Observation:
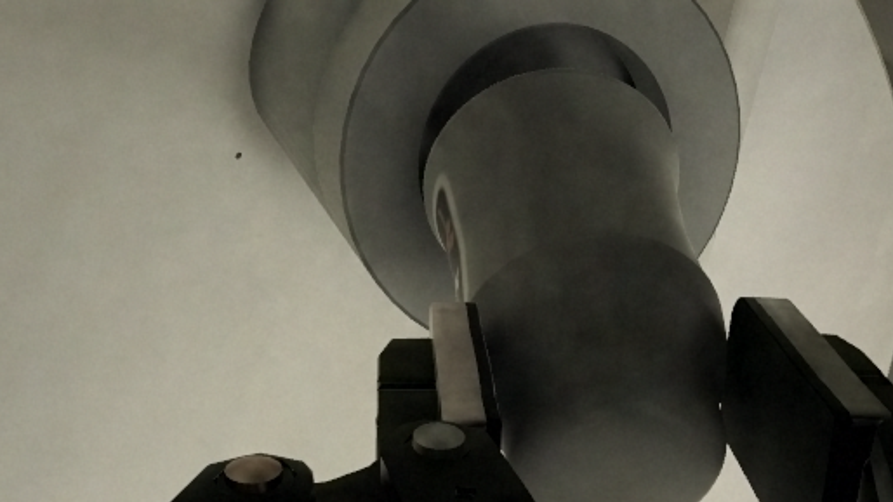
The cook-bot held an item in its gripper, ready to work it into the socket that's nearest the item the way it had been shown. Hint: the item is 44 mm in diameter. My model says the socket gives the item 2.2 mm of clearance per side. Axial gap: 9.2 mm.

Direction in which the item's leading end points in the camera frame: [-0.03, -0.62, 0.78]
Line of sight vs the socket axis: 24°
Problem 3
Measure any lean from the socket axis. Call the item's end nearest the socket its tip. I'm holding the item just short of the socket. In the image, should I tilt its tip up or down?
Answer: Down
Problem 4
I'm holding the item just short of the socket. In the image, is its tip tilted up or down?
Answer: Up
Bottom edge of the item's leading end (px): (538,281)
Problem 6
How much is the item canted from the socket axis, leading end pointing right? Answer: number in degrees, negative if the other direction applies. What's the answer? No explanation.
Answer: 11
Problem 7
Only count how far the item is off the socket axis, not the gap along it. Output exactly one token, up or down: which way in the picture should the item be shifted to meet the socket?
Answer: up
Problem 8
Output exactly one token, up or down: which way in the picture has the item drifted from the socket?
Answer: down
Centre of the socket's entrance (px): (548,159)
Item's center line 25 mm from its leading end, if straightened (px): (605,218)
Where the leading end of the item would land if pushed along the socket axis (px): (531,168)
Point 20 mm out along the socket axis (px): (590,186)
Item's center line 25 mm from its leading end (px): (570,266)
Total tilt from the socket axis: 22°
